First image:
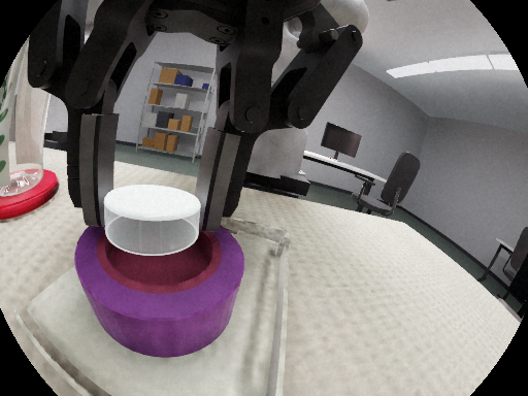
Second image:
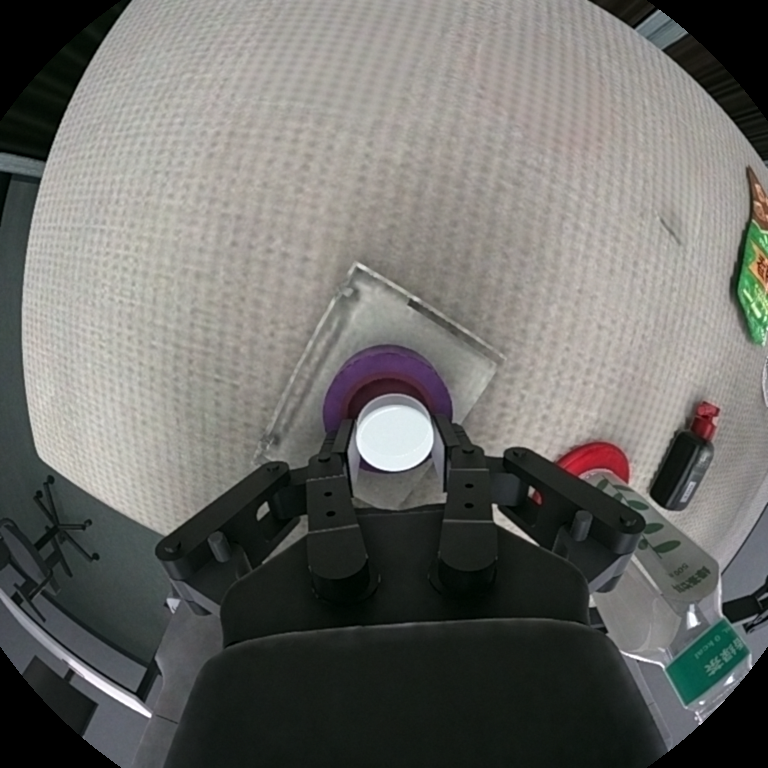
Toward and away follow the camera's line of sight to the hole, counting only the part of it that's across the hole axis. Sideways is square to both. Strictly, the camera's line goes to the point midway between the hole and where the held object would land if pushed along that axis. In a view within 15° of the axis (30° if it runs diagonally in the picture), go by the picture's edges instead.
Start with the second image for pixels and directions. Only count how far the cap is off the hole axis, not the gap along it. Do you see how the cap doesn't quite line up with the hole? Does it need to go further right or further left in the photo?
It needs to go further left.
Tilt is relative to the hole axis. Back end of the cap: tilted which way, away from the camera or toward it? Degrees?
Away from the camera, 6°
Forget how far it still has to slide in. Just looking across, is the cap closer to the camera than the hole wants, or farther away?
farther away
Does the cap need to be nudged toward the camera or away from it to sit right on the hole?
Toward it
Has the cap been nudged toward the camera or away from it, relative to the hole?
Away from it
